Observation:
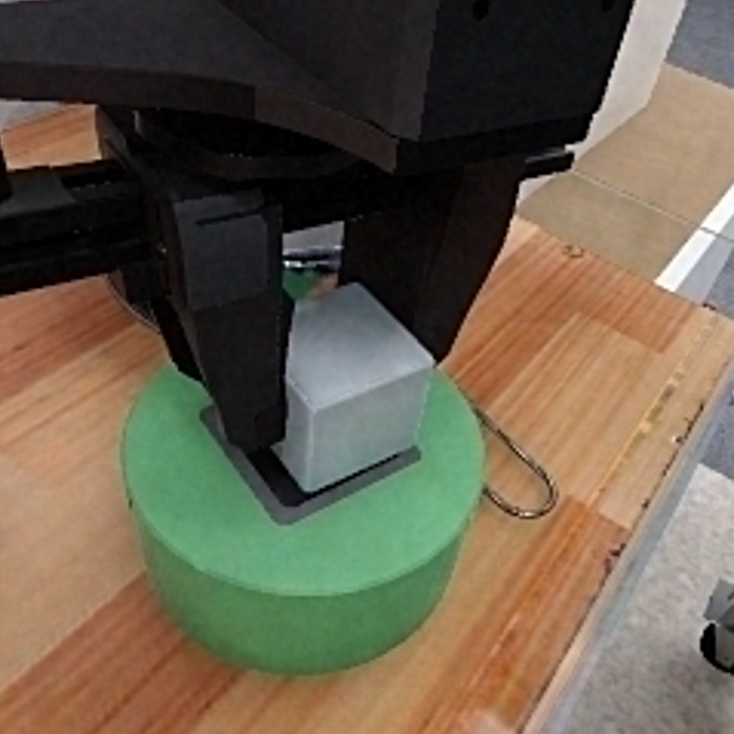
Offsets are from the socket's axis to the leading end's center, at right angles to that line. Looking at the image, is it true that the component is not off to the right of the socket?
No
